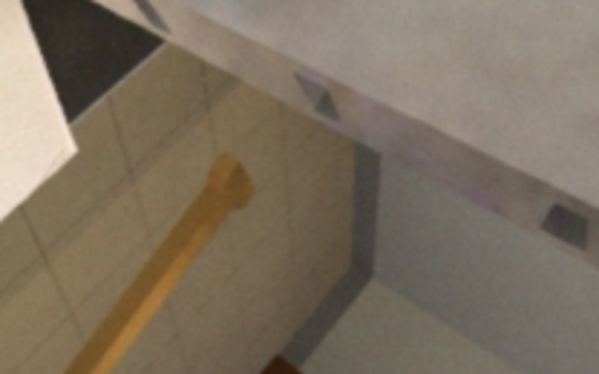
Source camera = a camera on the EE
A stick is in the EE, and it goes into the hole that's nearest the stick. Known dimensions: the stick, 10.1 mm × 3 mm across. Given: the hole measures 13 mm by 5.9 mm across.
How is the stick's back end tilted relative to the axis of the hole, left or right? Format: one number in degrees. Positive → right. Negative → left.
-1
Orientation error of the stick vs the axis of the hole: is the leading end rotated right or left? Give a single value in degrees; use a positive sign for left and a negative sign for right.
-1
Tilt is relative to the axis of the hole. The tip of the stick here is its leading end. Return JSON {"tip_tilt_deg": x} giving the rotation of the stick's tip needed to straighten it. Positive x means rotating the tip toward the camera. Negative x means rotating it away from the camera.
{"tip_tilt_deg": 4}
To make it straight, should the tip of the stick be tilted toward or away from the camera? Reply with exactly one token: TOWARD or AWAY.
TOWARD
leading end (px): [240, 171]
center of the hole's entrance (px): [319, 99]
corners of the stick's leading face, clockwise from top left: [223, 151], [240, 161], [257, 190], [241, 180]
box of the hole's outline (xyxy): [291, 70, 345, 126]
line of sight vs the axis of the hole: 75°
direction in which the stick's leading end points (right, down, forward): [0.61, -0.75, 0.24]
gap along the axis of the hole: 15.4 mm
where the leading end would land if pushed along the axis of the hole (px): [301, 85]
